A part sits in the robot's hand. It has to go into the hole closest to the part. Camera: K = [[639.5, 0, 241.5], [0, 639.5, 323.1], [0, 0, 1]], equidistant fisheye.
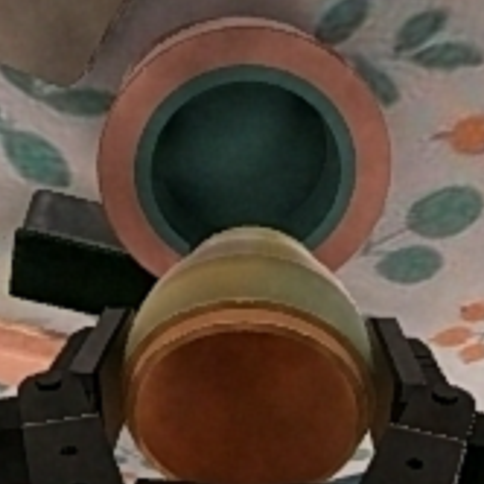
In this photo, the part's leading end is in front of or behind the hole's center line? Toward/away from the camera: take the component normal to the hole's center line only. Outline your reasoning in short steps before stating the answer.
Leading end at [251, 290], hole at [246, 174]
Gap along the axis ≈ 27.6 mm
Pushed straight in, it lands at [245, 248]
Its miss has a component of 72.3 px away from the viewer
Scale that way ≈ 2.95 px/mm
Offset = 72.3 / 2.95 = 24.5 mm
=> behind

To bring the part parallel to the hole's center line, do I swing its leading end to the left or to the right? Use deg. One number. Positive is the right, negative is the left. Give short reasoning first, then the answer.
Leading end at [251, 290]
50 mm back along its center line: [246, 406]
If it were straight, that would be at [267, 404]
The difference has a component of 21.2 px to the left
At about 4.6 px/mm, that's 21.2 / 4.6 = 4.6 mm
Its tail end leans asin(4.6 / 50) = 5° that way, so its leading end points to the right
=> -5
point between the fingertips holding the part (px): [249, 353]
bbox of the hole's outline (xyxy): [150, 80, 341, 260]
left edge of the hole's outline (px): [152, 191]
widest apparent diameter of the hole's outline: 191 px
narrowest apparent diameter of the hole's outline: 178 px
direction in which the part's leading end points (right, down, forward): [0.03, -0.54, 0.84]
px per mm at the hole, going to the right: 3.3
